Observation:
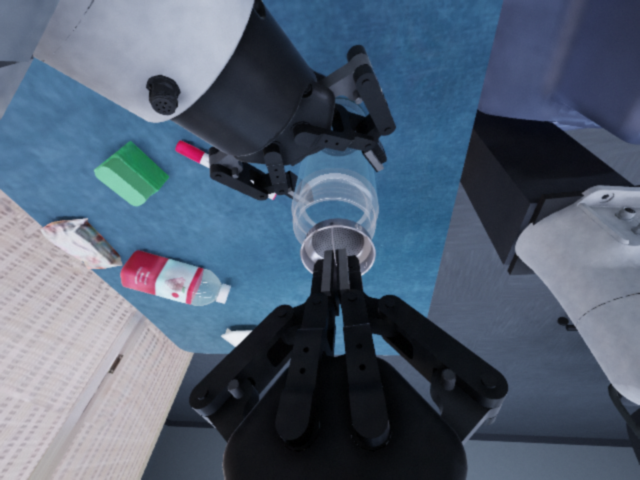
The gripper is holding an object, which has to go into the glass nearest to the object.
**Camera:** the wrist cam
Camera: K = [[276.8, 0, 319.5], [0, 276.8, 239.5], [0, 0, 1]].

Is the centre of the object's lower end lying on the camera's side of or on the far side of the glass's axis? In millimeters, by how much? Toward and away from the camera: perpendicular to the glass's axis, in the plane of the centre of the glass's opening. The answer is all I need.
0.0 mm

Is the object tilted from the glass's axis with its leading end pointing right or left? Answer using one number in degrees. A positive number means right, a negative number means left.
-1

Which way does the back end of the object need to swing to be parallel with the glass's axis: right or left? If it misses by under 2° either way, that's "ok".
ok

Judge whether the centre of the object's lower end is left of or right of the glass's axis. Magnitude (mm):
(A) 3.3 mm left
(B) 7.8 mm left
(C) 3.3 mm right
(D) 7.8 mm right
C

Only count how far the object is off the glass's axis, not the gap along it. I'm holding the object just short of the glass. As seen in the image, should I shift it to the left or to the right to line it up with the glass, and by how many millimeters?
To the left, 3.3 mm

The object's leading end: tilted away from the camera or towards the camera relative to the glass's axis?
away

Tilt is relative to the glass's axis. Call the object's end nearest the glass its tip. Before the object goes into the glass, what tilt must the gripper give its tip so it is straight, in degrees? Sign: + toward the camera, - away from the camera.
+6°

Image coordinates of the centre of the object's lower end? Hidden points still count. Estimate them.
(337, 242)

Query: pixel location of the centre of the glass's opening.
(333, 230)

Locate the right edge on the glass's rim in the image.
(371, 232)

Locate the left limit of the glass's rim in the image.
(296, 228)

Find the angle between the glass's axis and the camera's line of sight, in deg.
43°

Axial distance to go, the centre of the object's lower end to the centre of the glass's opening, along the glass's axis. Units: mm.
12.4 mm

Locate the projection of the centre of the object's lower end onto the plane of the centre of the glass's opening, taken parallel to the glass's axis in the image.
(338, 230)

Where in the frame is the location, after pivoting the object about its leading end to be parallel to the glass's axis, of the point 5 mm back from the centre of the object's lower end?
(337, 247)
